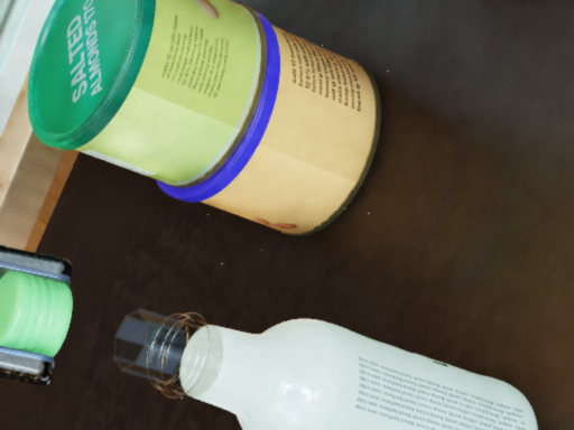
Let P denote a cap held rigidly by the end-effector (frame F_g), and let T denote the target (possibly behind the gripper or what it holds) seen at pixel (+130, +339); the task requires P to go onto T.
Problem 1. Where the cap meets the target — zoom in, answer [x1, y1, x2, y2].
[0, 190, 240, 430]
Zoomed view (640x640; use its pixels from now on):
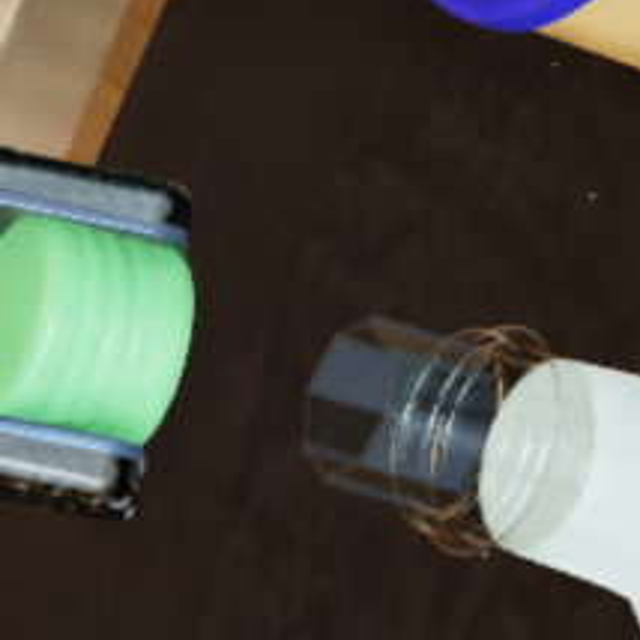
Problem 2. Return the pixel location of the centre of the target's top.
(348, 398)
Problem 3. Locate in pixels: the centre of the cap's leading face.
(144, 352)
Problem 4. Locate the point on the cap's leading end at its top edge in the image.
(174, 245)
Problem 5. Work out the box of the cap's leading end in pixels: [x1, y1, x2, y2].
[94, 245, 195, 461]
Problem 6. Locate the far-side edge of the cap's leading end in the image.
(104, 340)
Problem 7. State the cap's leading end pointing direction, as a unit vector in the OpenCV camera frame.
[0.83, 0.27, 0.48]
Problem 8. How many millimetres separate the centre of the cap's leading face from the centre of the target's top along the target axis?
26.0 mm
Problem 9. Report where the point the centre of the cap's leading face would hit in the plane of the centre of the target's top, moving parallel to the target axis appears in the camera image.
(332, 408)
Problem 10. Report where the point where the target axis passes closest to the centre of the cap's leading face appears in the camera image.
(160, 342)
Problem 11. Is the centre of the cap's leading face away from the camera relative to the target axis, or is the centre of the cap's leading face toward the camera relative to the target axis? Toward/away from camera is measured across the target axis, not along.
away
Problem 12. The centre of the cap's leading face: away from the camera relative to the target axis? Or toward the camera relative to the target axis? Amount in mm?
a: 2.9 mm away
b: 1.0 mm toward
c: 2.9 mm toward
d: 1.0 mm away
a
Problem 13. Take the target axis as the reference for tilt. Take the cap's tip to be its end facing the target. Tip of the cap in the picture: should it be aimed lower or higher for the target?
lower
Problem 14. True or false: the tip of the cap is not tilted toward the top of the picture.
False
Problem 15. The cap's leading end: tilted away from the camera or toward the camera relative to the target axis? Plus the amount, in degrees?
toward, 5.5 degrees
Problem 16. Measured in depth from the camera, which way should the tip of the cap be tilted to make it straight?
Away from the camera
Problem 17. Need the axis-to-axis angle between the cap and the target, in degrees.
5.7 degrees
